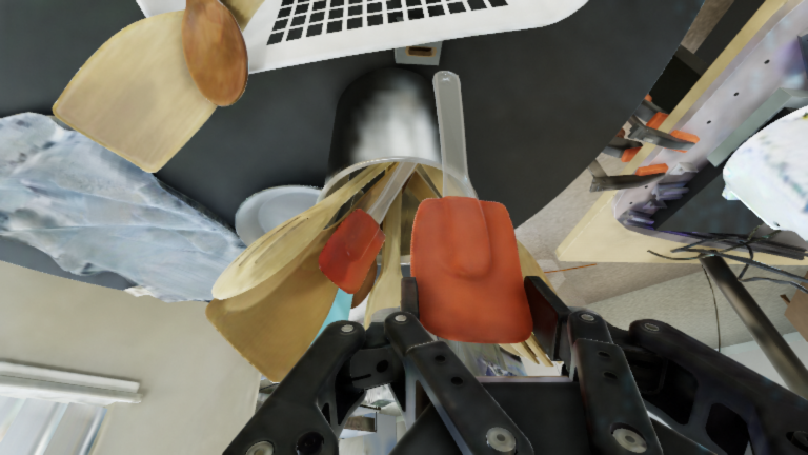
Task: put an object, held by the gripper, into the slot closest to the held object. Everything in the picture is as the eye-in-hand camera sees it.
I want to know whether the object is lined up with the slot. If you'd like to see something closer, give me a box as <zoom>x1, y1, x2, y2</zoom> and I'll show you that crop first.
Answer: <zoom>380, 20, 490, 130</zoom>
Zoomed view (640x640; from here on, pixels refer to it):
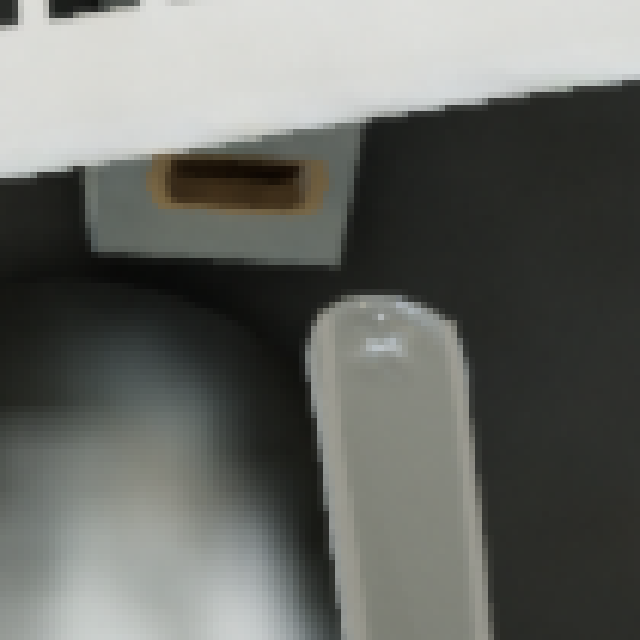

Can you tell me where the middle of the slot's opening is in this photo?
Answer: (237, 184)

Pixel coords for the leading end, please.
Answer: (378, 308)

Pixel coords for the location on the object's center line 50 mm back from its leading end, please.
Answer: (399, 473)

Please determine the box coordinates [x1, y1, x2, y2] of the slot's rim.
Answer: [165, 157, 309, 210]

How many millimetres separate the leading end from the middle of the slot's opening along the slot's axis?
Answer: 21.9 mm

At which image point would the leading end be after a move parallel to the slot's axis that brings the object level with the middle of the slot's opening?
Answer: (359, 243)

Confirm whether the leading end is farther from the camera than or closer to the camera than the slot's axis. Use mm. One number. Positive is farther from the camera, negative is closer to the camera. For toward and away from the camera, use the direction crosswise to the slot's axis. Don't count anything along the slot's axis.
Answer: 15.8

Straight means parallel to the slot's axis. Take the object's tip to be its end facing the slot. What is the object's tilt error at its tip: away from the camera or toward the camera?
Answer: The tip is off by 3° away from the camera.

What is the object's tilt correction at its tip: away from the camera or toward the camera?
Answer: The tip needs 3° toward the camera.

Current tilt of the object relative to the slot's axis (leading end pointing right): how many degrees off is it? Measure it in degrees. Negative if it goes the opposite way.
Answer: 4
